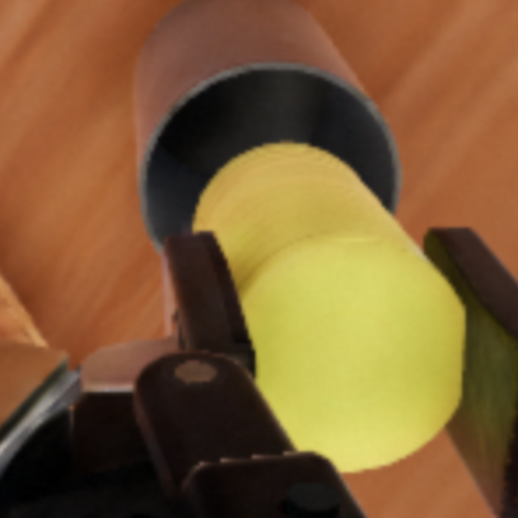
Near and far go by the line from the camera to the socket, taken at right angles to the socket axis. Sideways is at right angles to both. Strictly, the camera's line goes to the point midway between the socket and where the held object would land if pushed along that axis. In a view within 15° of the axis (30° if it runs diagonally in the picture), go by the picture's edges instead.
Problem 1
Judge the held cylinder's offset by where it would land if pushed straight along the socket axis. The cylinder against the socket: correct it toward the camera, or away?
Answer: toward the camera

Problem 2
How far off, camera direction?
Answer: 5.9 mm too far from the camera.

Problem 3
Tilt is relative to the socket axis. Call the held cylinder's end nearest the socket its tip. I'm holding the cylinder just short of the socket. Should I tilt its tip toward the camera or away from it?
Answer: Toward the camera.

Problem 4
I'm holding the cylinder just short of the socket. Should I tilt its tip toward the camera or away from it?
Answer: Toward the camera.

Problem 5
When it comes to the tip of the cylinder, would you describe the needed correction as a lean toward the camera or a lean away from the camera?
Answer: Toward

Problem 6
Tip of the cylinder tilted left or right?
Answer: Left

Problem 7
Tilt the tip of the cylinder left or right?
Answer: Right
